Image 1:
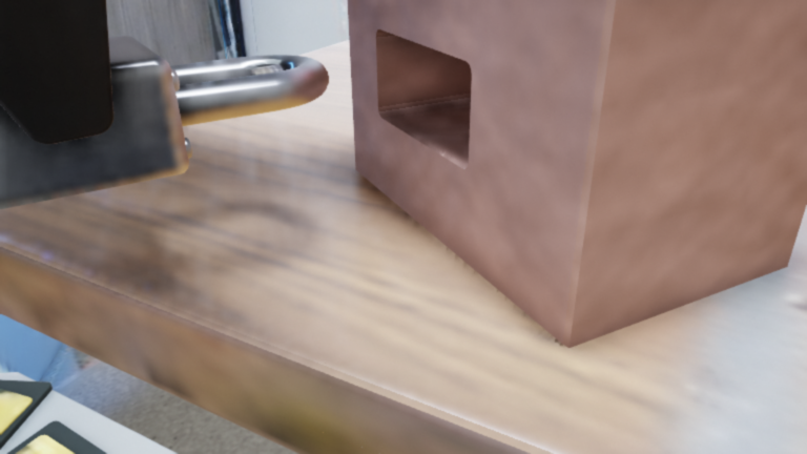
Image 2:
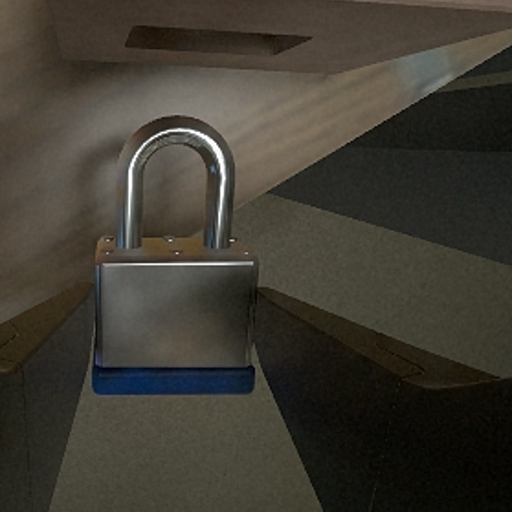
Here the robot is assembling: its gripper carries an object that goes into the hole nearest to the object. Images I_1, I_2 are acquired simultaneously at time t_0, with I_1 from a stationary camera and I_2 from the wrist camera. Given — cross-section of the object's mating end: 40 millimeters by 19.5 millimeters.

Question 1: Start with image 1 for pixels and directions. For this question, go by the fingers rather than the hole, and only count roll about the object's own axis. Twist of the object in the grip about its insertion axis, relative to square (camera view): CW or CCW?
CW
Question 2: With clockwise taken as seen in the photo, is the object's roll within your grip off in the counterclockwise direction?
No
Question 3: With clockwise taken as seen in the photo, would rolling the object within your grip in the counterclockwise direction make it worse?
No
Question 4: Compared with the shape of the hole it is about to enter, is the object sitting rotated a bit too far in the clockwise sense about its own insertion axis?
No
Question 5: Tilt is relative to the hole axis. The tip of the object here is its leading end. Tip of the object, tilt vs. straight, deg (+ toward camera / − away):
-2°
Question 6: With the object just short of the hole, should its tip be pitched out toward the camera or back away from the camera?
Out toward the camera
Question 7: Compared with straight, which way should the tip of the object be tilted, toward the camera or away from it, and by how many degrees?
Toward the camera, 2°
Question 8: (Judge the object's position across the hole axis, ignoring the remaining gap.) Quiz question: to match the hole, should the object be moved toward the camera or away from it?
Toward it
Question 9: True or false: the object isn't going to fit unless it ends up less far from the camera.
True
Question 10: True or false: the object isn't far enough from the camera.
False
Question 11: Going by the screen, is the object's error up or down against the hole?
The error is up on the screen.
